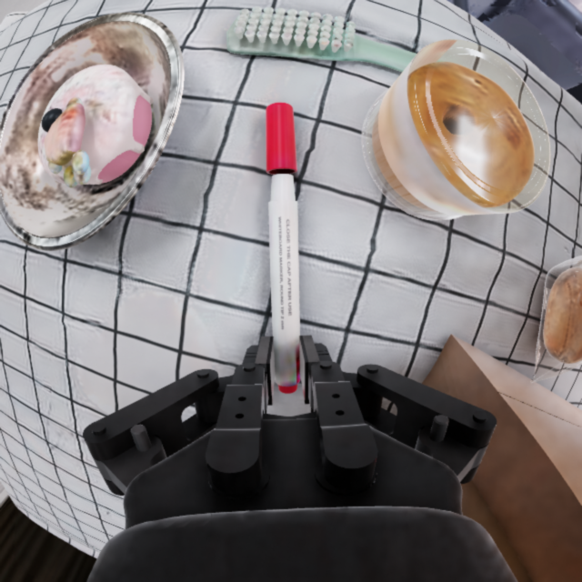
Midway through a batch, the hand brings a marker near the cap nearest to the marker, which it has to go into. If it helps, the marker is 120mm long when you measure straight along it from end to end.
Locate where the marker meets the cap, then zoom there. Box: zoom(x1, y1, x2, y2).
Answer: zoom(230, 150, 360, 280)
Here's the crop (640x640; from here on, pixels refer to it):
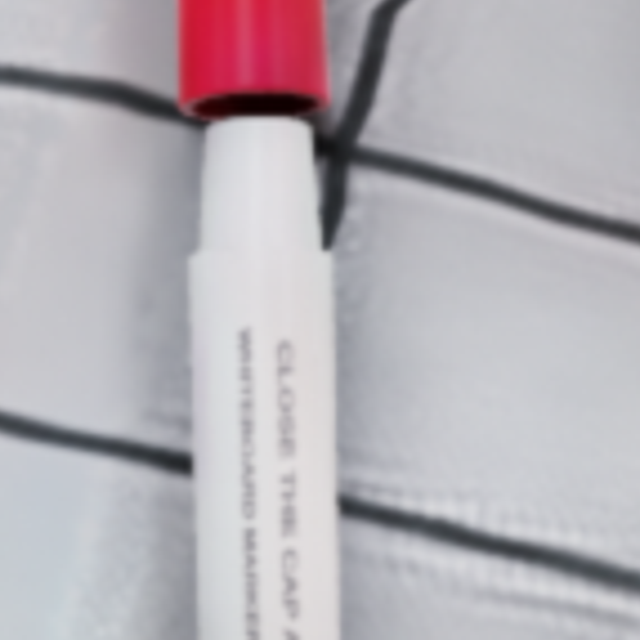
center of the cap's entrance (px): x=254, y=106
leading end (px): x=257, y=126
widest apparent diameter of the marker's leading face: 106 px
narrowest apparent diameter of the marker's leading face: 23 px
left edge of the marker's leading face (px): x=205, y=128
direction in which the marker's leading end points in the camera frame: [-0.02, -0.98, -0.18]
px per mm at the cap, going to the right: 9.6
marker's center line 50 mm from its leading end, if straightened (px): x=276, y=593
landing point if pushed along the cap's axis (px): x=257, y=109
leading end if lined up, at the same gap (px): x=255, y=123
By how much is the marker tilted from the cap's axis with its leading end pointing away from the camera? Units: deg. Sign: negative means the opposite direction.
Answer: 1
